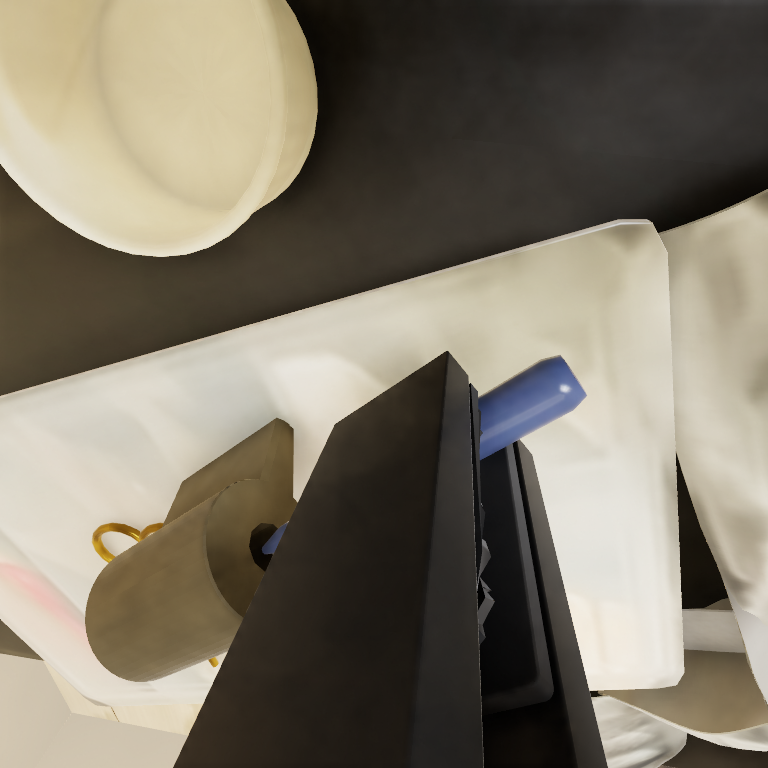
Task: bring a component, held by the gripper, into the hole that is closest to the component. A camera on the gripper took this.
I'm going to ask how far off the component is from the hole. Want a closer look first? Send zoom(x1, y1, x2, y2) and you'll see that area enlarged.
zoom(190, 480, 320, 610)
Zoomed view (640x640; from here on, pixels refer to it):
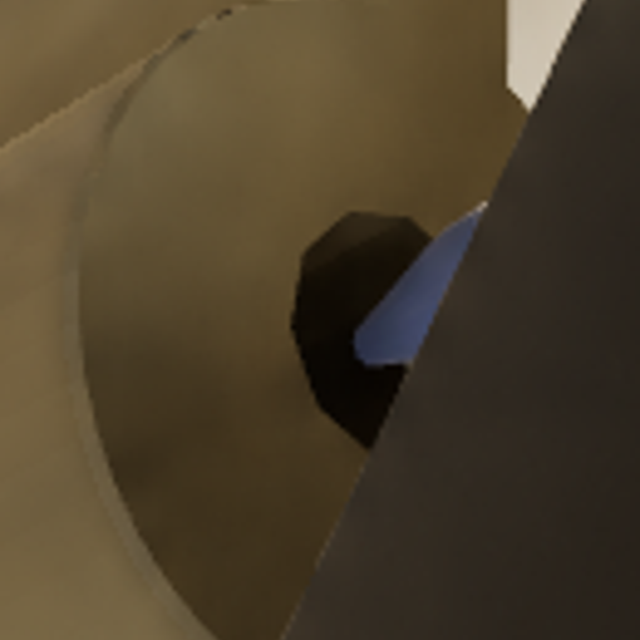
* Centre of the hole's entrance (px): [393, 332]
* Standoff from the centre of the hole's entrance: 2 mm

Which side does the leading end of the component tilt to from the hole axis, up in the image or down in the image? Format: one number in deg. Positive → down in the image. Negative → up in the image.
2

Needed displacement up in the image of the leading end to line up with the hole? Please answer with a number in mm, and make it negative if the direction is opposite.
0
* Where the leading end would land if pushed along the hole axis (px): [341, 359]
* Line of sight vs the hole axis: 46°

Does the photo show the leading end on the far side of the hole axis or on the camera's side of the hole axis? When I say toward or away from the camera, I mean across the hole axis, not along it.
Camera's side

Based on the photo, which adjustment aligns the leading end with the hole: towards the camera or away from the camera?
Away
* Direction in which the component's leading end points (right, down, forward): [-0.76, 0.52, 0.39]
